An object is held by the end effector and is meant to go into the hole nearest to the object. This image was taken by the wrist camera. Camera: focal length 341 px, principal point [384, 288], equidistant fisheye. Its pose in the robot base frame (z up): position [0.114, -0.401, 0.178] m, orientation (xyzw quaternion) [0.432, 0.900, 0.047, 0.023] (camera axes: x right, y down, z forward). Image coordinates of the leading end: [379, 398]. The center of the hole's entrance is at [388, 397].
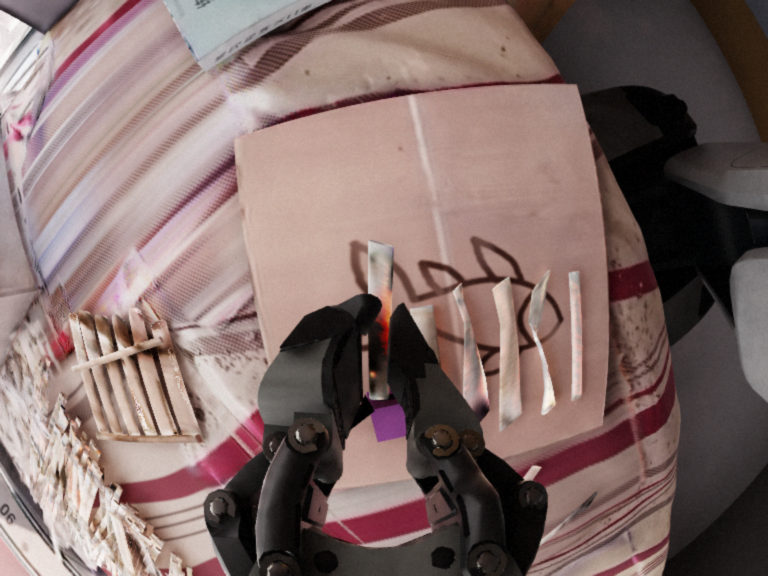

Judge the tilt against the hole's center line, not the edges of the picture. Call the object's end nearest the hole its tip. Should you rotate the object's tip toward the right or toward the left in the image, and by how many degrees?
Toward the right, 9.9°
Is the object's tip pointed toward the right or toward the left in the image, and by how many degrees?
Toward the left, 9.9°
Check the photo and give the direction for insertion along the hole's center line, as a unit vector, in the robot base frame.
[0.63, 0.68, -0.37]
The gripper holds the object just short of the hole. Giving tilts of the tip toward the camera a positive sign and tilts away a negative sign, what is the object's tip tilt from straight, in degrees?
+4.3°
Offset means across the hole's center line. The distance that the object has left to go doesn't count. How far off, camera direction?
2 mm too close to the camera.
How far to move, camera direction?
2 mm away from the camera.
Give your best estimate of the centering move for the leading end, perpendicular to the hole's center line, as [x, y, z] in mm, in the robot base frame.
[-3.4, 2.2, -1.7]
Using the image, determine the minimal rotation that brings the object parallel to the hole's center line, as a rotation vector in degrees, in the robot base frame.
[-1, 6, 9]
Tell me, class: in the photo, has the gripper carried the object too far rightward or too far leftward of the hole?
It has carried it too far leftward.
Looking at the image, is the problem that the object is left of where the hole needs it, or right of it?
It's left of it.
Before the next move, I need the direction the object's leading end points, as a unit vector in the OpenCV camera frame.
[-0.02, 0.92, 0.38]
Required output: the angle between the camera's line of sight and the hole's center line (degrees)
44.1 deg
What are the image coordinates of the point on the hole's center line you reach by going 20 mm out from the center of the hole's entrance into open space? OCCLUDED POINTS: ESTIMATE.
[382, 362]
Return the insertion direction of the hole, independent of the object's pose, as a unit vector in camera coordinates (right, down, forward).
[0.14, 0.88, 0.46]
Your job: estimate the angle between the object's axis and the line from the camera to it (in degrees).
49.0 deg
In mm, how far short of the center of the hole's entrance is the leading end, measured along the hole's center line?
2 mm
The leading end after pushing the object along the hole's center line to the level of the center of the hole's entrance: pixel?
[379, 401]
